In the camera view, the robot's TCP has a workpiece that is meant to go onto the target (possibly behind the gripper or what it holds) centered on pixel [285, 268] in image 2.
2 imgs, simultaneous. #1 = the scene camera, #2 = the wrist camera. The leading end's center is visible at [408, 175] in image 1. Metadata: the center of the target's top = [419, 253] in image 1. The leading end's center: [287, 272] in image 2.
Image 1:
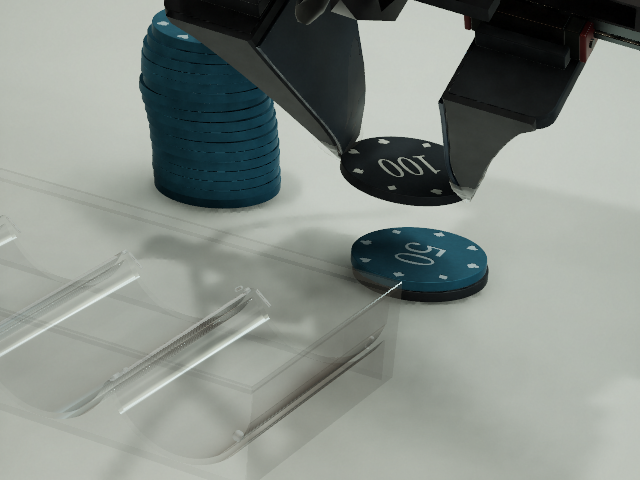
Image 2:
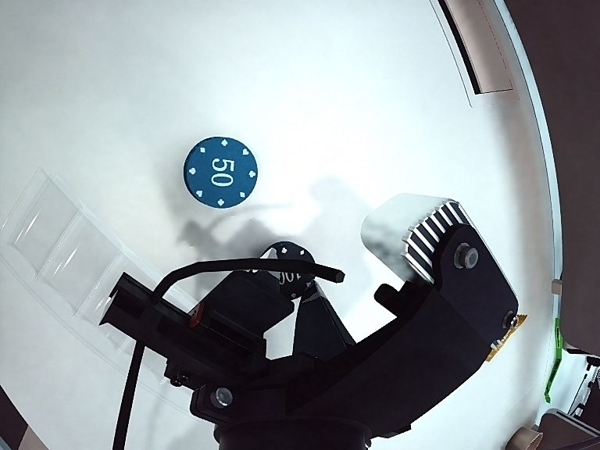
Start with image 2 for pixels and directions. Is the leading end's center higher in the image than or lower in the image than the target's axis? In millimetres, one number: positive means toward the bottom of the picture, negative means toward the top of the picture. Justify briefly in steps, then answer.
Leading end at [287, 272], target at [285, 268]
Gap along the axis ≈ 23.0 mm
Pushed straight on, it lands at [279, 264]
Its miss has a component of 3.4 px toward the top of the picture
Scale that way ≈ 1.33 px/mm
Offset = 3.4 / 1.33 = 2.6 mm
=> -2.6
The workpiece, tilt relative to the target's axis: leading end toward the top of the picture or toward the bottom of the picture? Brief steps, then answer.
Leading end at [287, 272]
10 mm back along its center line: [292, 277]
If it were straight, that would be at [291, 276]
The difference has a component of 1.1 px toward the bottom of the picture
At about 1.53 px/mm, that's 1.1 / 1.53 = 0.7 mm
Its rear end leans asin(0.7 / 10) = 4° that way, so its leading end points toward the top of the picture
=> Up
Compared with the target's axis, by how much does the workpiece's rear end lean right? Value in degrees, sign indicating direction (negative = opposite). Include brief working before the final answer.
Leading end at [287, 272]
10 mm back along its center line: [292, 277]
If it were straight, that would be at [291, 276]
The difference has a component of 0.8 px right
At about 1.54 px/mm, that's 0.8 / 1.54 = 0.5 mm
Its rear end leans asin(0.5 / 10) = 3° that way, so its leading end points left
=> 3
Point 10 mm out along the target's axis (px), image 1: [421, 221]
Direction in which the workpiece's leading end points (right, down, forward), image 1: [-0.12, 0.88, 0.45]
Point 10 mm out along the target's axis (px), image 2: [288, 271]
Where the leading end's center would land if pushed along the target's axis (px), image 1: [402, 250]
